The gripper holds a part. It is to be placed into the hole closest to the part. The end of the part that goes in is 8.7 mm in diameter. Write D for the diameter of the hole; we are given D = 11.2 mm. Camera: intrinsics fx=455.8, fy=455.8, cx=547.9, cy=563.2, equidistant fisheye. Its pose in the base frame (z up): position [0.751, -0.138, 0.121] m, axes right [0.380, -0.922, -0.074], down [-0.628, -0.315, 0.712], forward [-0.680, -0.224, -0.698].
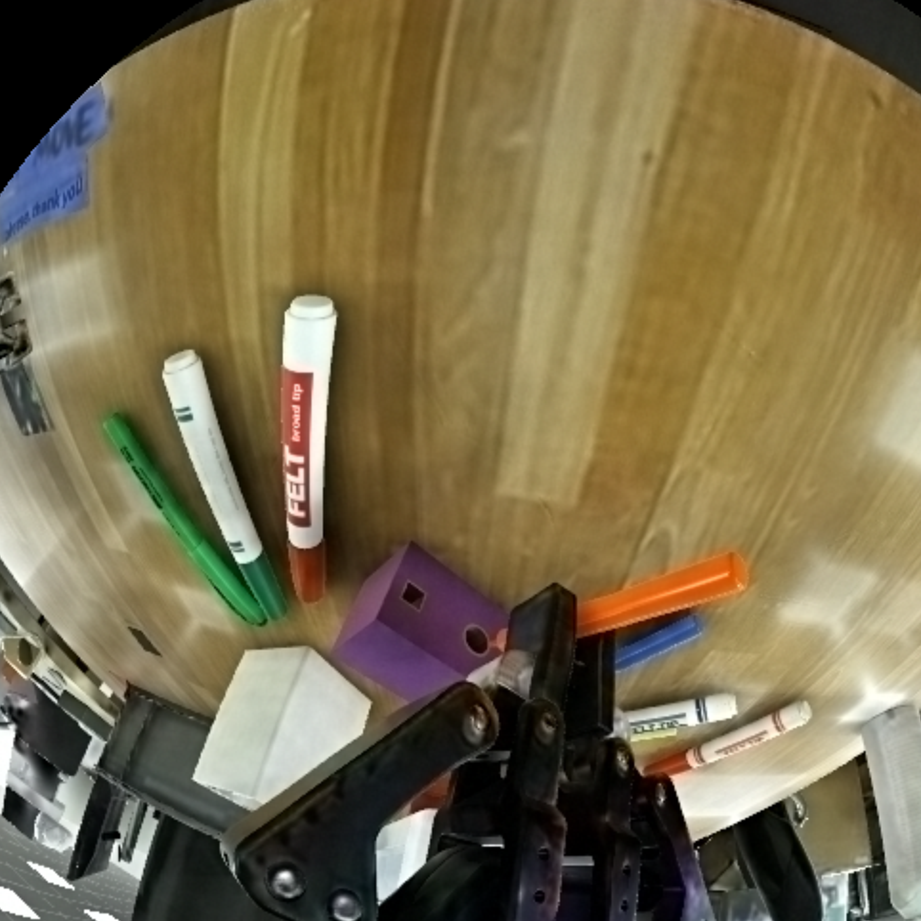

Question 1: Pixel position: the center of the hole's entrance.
[476, 640]
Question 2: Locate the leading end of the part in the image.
[491, 644]
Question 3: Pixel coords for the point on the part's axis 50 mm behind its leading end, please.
[588, 617]
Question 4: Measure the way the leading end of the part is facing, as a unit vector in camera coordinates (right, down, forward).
[-0.65, 0.29, 0.70]
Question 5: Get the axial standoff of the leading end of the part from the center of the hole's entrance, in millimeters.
8.4 mm
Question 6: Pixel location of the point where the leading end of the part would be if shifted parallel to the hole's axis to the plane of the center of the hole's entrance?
[476, 652]
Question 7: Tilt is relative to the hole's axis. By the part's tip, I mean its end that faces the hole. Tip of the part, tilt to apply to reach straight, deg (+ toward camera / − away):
13°
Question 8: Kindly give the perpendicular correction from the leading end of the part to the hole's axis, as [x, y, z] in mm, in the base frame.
[0.4, 0.8, -5.1]
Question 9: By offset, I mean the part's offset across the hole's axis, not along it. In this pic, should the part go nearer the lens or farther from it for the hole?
Farther
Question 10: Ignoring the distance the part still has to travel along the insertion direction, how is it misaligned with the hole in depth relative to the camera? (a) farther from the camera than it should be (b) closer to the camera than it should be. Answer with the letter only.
b
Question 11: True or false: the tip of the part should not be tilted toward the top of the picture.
True
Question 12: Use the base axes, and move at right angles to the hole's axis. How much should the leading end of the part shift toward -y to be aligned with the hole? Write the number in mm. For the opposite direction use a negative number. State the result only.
-0.8
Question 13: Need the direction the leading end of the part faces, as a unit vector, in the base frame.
[-0.91, 0.35, -0.24]
